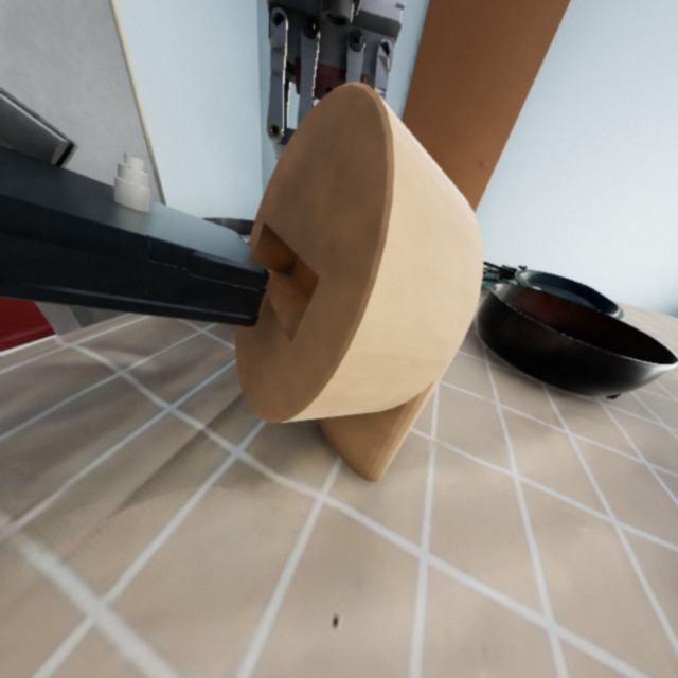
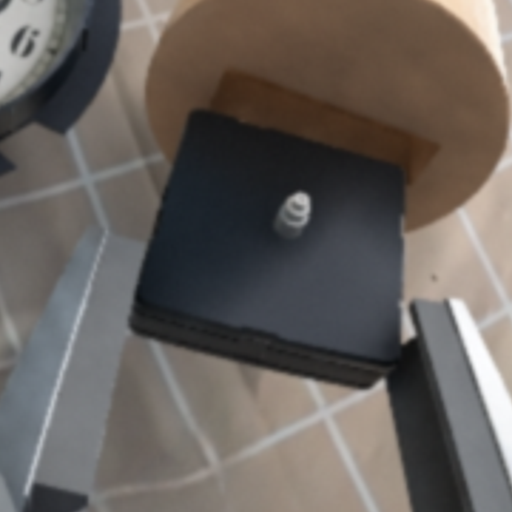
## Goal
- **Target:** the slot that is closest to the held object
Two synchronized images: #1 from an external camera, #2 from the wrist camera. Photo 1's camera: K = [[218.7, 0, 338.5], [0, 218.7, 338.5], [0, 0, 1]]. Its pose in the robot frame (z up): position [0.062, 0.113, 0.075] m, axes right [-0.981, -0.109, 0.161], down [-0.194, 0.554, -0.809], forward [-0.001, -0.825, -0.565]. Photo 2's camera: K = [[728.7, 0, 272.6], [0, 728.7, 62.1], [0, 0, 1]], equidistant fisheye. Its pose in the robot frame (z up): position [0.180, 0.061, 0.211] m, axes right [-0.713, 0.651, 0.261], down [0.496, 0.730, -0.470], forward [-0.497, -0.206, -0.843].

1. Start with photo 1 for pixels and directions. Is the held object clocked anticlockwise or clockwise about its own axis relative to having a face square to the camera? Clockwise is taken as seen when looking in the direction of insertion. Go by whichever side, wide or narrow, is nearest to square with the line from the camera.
clockwise
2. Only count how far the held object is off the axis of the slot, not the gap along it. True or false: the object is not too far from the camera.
False
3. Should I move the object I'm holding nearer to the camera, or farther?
I should move it nearer.
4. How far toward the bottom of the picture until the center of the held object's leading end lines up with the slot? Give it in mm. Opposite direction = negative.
-3.1
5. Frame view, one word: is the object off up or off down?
down
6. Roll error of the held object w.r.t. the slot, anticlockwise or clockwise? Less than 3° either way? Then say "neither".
anticlockwise
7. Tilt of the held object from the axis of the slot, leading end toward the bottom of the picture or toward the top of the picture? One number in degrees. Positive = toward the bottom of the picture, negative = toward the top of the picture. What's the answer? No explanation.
-2
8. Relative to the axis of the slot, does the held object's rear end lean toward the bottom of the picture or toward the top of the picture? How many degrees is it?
down, 2°
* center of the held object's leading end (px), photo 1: x=245, y=269
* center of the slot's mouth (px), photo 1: x=274, y=268
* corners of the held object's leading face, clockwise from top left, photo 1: x=237, y=231, x=274, y=272, x=258, y=328, x=230, y=267
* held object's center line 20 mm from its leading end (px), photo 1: x=170, y=248
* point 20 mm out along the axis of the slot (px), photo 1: x=203, y=244
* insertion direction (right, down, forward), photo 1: [0.78, 0.13, 0.61]
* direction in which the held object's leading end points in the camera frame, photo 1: [0.79, 0.09, 0.61]
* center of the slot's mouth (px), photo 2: x=324, y=130
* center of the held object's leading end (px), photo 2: x=293, y=153
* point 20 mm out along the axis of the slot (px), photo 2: x=316, y=188
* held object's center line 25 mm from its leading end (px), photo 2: x=280, y=233
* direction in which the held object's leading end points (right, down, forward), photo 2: [0.14, -0.65, 0.75]
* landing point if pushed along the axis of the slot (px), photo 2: x=296, y=134
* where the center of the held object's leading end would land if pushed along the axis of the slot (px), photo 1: x=266, y=275
